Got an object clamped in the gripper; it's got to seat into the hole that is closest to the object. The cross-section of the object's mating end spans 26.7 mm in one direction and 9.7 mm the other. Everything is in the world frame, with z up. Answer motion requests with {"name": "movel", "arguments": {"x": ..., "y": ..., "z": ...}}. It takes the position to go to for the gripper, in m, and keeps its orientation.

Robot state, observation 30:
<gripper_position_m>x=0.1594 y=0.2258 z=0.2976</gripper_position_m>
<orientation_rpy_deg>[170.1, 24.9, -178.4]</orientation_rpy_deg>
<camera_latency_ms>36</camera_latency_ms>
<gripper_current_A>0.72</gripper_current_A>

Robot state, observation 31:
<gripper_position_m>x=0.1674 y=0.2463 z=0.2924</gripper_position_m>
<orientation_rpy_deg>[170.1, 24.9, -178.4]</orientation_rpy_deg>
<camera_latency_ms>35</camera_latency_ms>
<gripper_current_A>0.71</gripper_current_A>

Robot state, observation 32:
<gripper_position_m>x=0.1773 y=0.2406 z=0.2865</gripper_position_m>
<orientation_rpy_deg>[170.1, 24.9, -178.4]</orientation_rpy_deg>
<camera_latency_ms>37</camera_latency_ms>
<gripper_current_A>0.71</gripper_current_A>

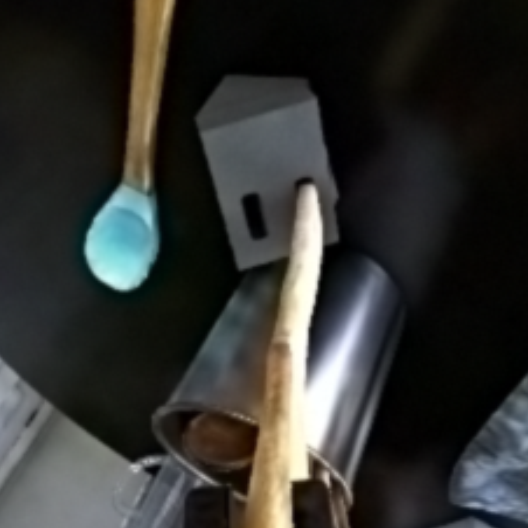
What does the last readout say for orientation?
[170.1, 24.9, -178.4]
